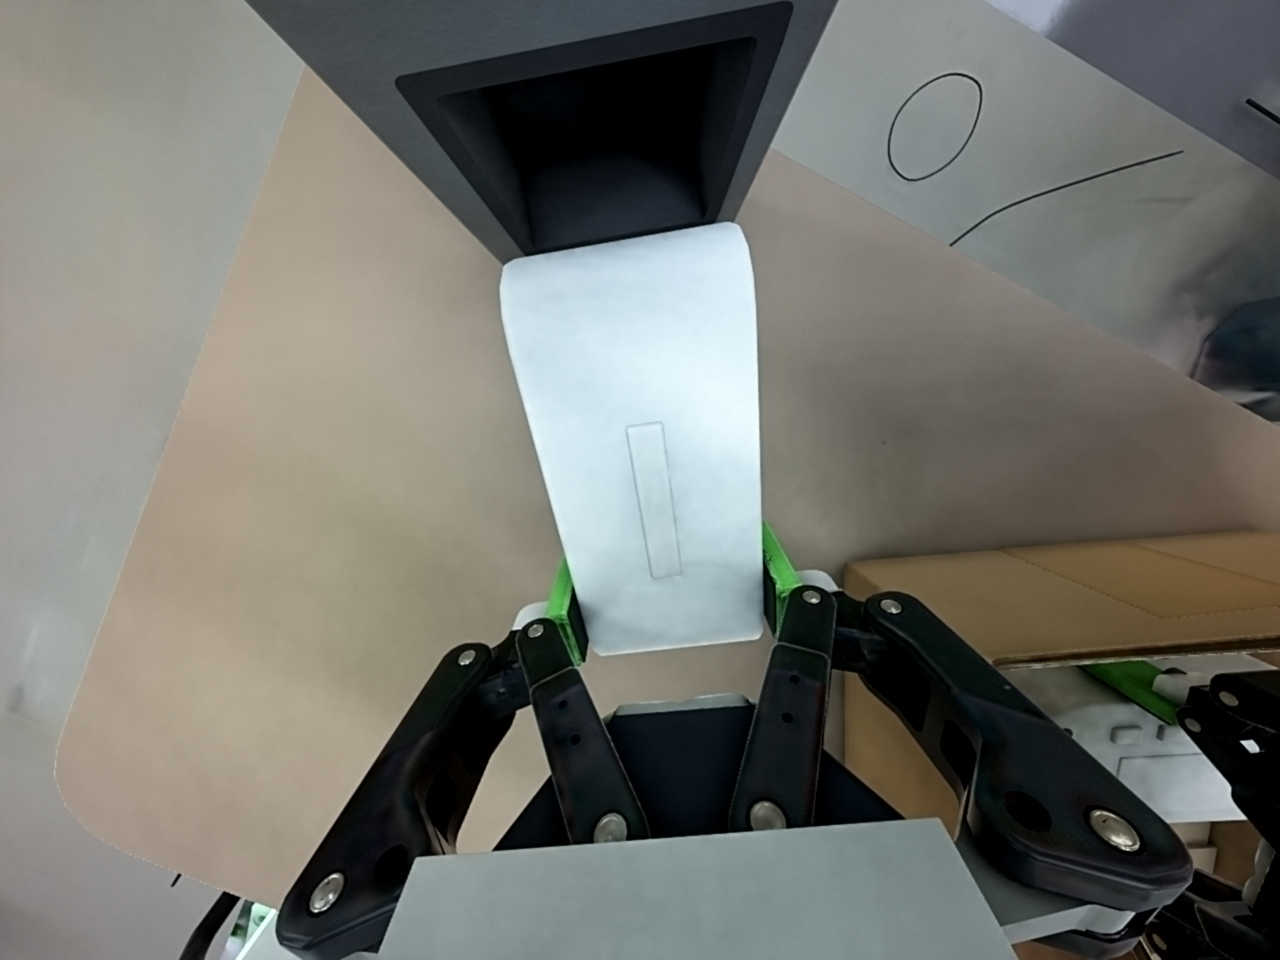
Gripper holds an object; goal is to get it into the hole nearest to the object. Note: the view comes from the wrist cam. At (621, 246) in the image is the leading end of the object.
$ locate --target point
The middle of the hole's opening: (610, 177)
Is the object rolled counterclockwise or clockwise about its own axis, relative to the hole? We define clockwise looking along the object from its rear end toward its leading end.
counterclockwise
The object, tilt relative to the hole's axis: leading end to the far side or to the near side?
near side
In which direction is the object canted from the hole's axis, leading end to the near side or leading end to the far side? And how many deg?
near side, 15°
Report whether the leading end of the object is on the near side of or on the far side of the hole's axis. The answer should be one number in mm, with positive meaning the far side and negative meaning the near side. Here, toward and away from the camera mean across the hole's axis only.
0
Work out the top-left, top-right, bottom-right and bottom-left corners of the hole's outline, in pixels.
(431, 97), (761, 33), (704, 219), (534, 249)
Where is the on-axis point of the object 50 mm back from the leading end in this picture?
(645, 411)
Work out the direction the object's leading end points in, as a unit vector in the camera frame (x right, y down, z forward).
[-0.15, -0.90, -0.42]
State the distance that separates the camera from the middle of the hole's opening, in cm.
14.3 cm
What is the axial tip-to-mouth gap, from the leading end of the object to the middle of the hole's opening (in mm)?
18 mm
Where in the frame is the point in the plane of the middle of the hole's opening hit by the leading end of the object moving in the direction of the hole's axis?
(611, 178)
